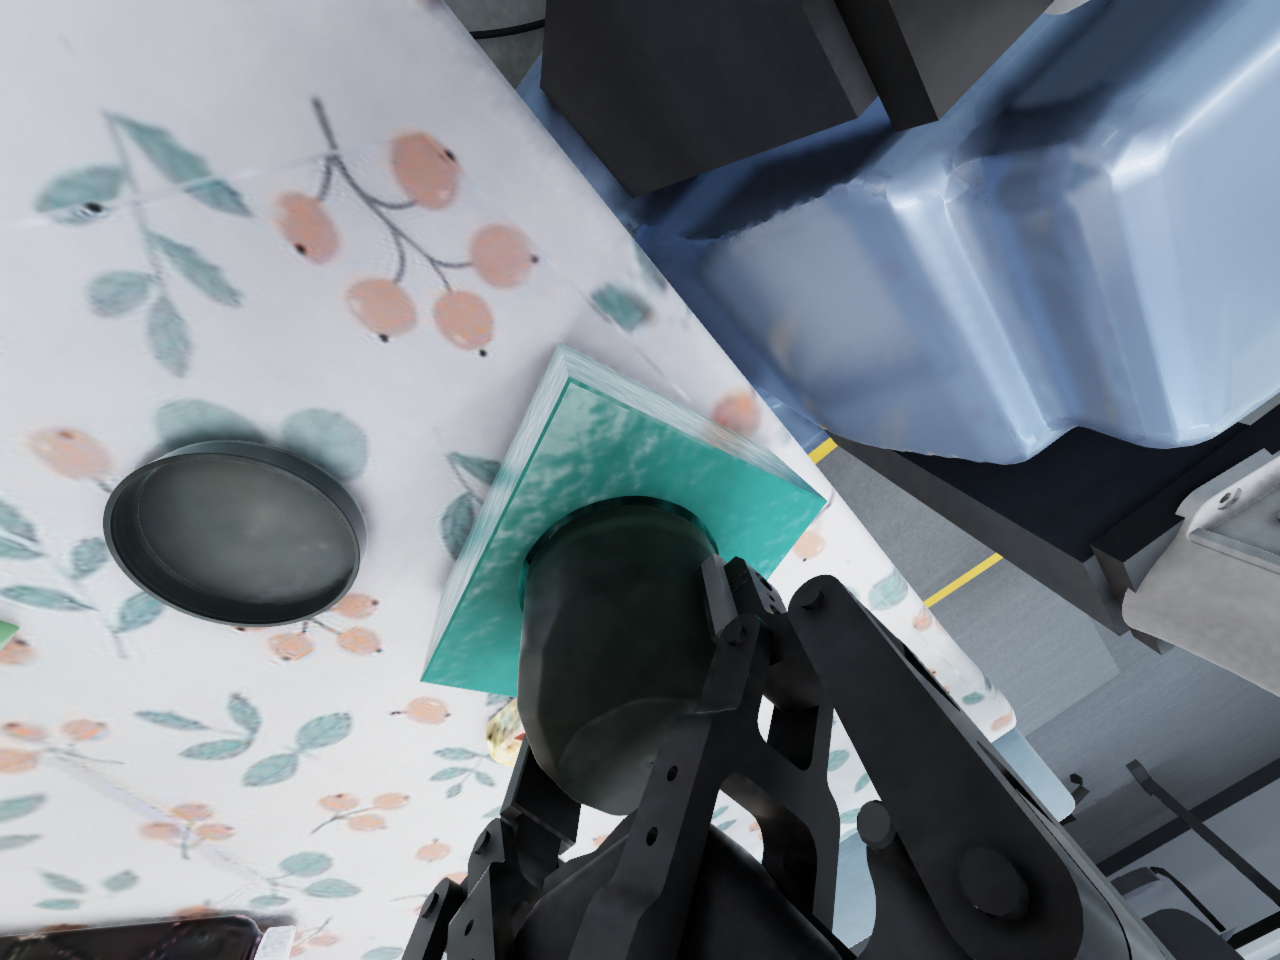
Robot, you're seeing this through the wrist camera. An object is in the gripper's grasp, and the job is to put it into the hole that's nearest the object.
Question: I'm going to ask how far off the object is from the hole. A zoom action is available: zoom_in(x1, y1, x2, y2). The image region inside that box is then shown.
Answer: zoom_in(460, 440, 850, 830)
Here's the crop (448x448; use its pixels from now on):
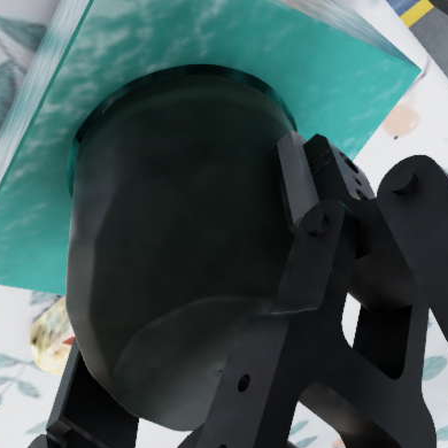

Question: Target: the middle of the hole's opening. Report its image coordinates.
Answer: (187, 166)

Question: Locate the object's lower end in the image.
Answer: (190, 174)

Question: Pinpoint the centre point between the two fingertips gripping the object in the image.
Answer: (207, 242)

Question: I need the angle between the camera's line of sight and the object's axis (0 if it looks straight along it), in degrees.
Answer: 39°

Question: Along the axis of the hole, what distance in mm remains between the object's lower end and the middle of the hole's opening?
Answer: 4.6 mm

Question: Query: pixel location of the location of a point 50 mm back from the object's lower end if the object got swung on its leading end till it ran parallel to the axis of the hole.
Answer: (226, 304)

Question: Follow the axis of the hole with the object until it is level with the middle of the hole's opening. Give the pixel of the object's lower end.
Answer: (188, 165)

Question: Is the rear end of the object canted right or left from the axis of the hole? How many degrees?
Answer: Left, 4°

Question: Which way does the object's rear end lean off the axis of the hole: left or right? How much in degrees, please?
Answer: Left, 4°

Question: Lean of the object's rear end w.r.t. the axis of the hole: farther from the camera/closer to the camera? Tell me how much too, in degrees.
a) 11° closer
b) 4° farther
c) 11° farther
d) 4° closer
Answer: d

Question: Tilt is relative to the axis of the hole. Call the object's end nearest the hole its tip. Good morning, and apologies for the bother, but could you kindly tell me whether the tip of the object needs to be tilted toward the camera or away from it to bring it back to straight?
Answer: Toward

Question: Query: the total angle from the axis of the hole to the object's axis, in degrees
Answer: 6°
